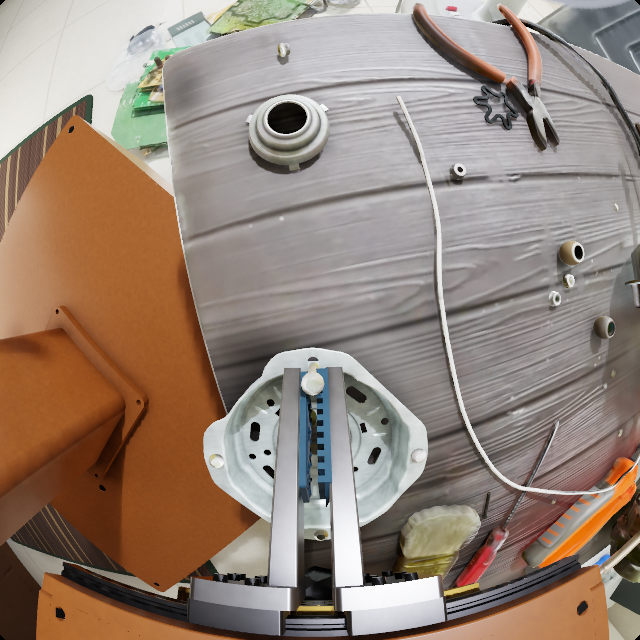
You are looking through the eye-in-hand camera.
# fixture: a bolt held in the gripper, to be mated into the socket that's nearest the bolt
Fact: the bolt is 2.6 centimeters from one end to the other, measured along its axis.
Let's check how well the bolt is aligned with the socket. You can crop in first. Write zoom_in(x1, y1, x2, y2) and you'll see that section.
zoom_in(270, 320, 370, 420)
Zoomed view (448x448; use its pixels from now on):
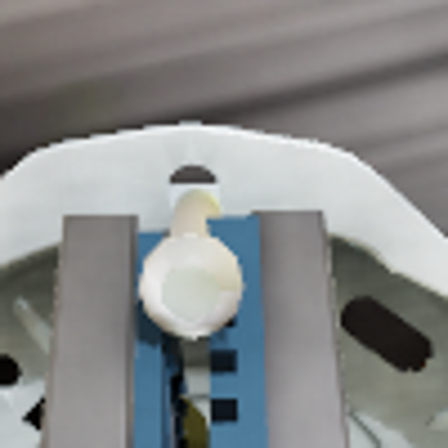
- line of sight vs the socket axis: 14°
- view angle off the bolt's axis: 13°
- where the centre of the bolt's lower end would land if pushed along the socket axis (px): [197, 208]
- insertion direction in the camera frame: [-0.02, -0.10, 0.99]
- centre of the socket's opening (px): [193, 190]
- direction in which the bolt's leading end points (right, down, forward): [0.00, -0.08, 1.00]

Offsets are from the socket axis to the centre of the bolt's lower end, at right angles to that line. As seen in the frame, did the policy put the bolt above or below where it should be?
Below

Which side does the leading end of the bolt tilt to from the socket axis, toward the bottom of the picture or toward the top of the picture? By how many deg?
1° down
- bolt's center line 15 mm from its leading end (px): [193, 252]
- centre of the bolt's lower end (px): [197, 209]
